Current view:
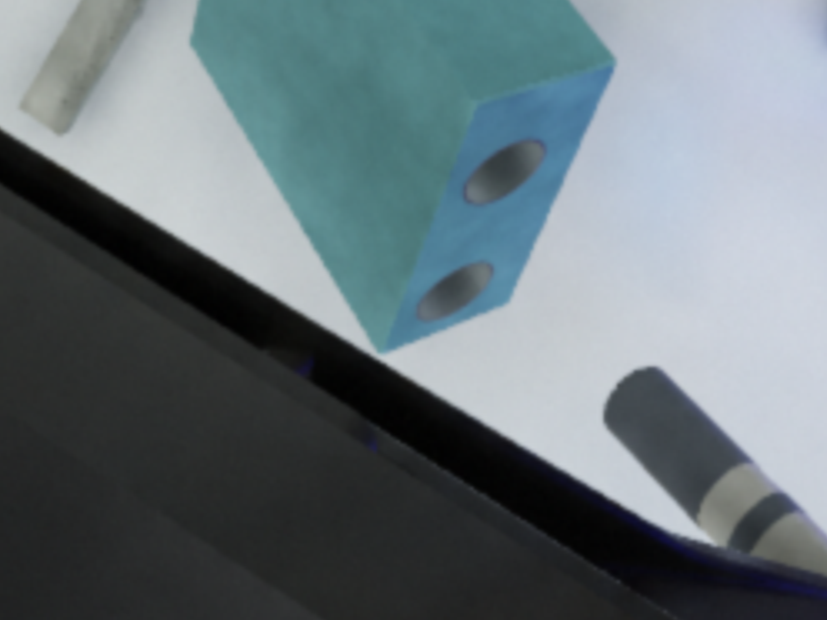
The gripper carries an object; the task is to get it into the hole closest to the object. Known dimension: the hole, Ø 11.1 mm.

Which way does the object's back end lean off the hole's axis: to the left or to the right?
right

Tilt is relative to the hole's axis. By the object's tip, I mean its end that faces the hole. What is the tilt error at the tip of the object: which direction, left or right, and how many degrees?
Left, 7.7°

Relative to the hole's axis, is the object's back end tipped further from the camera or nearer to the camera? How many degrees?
nearer, 16.0 deg

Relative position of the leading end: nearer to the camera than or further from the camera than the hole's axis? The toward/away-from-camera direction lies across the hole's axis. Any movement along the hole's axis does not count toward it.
further

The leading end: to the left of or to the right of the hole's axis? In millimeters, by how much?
left, 3.0 mm

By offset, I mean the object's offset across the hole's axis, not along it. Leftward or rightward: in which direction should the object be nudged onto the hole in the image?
Rightward

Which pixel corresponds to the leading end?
(631, 395)

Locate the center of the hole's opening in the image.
(505, 172)

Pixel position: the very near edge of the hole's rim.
(493, 155)

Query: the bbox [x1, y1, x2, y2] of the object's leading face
[599, 362, 662, 428]

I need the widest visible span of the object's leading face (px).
80 px

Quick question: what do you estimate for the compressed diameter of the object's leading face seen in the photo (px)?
42 px

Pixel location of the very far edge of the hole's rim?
(515, 188)

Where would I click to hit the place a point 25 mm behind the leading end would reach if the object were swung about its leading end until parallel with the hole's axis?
(759, 578)

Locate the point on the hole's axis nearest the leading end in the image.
(649, 376)

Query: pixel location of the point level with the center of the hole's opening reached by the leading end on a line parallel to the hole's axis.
(489, 191)
